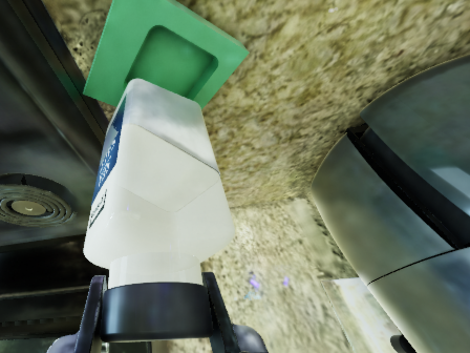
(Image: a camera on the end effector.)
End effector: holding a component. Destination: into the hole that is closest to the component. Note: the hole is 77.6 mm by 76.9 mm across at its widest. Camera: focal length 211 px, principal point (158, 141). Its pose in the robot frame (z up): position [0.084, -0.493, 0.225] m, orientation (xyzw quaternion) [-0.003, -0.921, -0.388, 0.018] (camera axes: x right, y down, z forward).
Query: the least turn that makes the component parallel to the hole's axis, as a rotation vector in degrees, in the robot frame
[1, 0, 0]
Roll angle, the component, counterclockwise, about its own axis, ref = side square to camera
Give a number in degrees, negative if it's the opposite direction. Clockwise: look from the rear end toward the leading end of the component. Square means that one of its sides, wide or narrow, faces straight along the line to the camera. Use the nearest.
-27
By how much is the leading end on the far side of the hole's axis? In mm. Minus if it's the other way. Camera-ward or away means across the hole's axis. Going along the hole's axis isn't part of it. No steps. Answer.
28.0
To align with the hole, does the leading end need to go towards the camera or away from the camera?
Towards
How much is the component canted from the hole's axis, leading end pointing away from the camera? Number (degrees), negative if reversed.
-1
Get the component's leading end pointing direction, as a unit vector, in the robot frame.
[0.00, -0.02, -1.00]
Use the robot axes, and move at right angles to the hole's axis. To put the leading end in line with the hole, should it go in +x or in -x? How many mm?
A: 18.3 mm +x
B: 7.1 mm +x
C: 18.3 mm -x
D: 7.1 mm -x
C
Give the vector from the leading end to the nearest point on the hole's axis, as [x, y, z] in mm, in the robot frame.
[-18.3, -29.6, 0.0]
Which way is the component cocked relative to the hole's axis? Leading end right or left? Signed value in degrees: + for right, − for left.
0
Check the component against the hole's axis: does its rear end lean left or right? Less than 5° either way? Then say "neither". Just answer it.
neither
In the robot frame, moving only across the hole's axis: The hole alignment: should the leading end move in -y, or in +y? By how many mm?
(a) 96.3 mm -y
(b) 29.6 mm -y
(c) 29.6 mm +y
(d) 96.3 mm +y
b
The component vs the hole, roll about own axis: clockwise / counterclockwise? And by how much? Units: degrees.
1° counterclockwise
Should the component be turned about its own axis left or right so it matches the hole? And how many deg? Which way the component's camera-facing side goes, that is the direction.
1° right
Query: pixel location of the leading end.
(152, 117)
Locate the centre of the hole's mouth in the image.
(169, 76)
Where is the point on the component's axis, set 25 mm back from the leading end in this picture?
(152, 134)
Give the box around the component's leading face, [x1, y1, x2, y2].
[107, 73, 202, 148]
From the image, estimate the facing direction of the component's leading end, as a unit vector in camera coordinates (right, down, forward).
[-0.04, -0.73, 0.69]
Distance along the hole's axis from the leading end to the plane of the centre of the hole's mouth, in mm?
29.7 mm
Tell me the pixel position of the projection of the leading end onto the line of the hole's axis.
(171, 92)
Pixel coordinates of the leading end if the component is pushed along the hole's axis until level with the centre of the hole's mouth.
(151, 100)
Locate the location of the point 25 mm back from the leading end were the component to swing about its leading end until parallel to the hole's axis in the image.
(152, 134)
